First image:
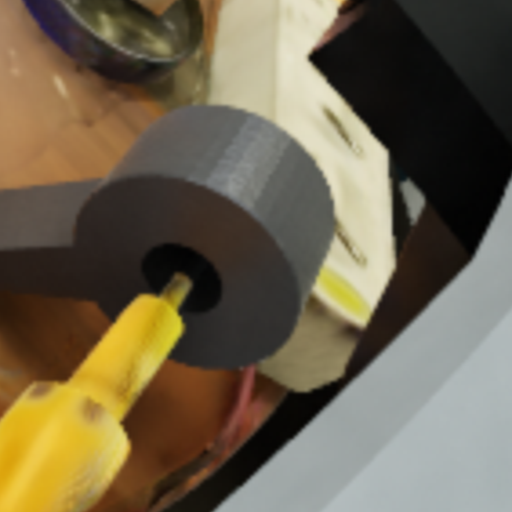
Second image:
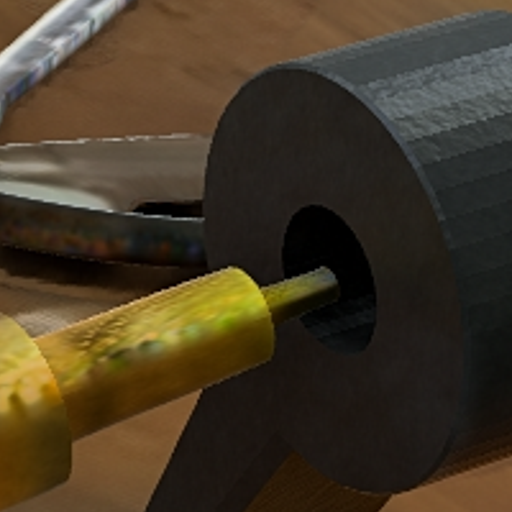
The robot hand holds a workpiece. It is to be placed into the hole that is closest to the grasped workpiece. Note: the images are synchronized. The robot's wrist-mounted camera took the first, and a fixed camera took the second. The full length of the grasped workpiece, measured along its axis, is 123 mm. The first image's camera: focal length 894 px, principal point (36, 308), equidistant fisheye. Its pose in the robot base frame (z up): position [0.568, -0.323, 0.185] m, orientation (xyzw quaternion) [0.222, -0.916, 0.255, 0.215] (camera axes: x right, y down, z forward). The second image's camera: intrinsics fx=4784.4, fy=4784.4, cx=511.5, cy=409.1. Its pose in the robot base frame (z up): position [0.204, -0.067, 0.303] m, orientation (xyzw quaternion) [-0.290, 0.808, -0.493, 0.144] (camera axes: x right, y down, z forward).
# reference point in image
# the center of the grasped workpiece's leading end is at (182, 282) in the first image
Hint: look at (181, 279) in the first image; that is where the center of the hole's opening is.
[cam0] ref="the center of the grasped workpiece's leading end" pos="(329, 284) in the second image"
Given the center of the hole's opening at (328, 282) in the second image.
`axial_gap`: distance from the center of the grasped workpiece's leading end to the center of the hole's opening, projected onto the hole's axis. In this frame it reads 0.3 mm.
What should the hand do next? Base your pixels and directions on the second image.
Swing the workpiece's tail end 3.5° up in the image and 3.7° towards the camera, pivoting on its leading end. Then slide it straight in.
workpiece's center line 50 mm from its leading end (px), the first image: (48, 466)
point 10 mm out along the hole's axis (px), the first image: (161, 310)
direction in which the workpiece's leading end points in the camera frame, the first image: [0.54, -0.64, 0.55]
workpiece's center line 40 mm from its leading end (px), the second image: (20, 401)
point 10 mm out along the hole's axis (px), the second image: (255, 304)
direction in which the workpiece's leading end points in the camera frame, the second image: [0.80, -0.32, 0.51]
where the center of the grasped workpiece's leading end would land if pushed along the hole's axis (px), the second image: (331, 283)
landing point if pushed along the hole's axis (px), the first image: (183, 281)
